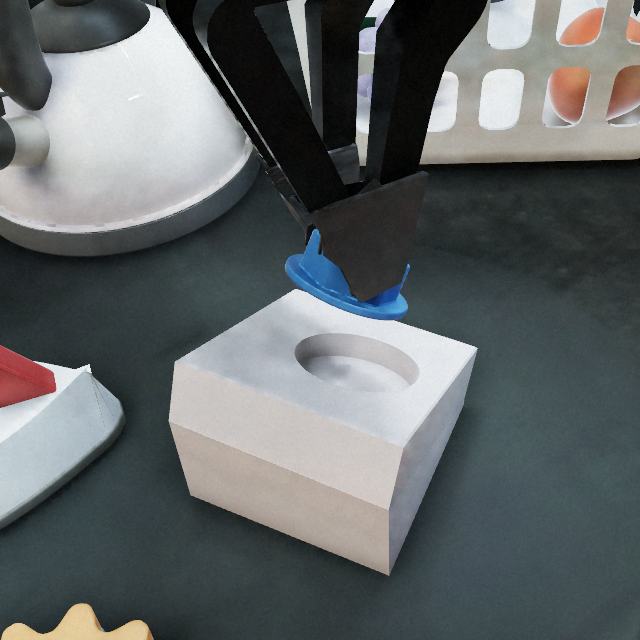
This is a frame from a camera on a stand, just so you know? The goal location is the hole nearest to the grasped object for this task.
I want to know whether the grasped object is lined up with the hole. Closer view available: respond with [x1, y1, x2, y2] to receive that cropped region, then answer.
[160, 240, 470, 550]
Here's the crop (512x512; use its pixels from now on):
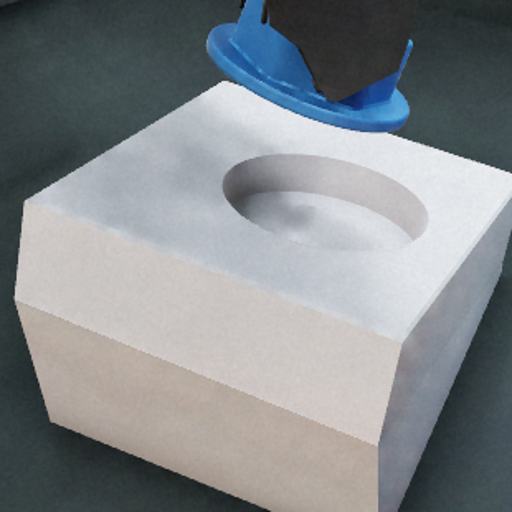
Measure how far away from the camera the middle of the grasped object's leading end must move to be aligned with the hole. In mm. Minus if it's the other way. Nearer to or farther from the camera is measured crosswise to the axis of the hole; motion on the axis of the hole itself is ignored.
+4
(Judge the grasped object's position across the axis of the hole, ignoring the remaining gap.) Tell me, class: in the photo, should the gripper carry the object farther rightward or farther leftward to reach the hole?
It should carry it farther rightward.
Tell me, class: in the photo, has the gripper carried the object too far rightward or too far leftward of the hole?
It has carried it too far leftward.
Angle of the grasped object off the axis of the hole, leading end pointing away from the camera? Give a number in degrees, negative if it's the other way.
-3.4
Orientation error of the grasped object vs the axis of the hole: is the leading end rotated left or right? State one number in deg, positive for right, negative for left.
-11.3
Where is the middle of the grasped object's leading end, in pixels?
(305, 82)
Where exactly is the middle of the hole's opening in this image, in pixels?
(325, 199)
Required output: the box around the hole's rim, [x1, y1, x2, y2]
[222, 153, 428, 251]
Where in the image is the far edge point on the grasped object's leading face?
(311, 53)
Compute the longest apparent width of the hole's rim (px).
210 px
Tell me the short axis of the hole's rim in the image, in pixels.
90 px
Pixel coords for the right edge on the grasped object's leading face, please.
(404, 122)
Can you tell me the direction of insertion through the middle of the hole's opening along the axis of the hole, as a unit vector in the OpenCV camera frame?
[-0.16, 0.91, 0.39]
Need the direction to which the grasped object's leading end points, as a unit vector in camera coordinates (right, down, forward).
[-0.36, 0.87, 0.33]
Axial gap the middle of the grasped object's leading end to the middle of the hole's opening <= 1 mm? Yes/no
no
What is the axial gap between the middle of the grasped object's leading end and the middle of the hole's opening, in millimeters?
21 mm
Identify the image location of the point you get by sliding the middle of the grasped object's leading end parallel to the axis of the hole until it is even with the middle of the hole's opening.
(283, 201)
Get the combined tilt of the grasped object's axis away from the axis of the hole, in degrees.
11.8°
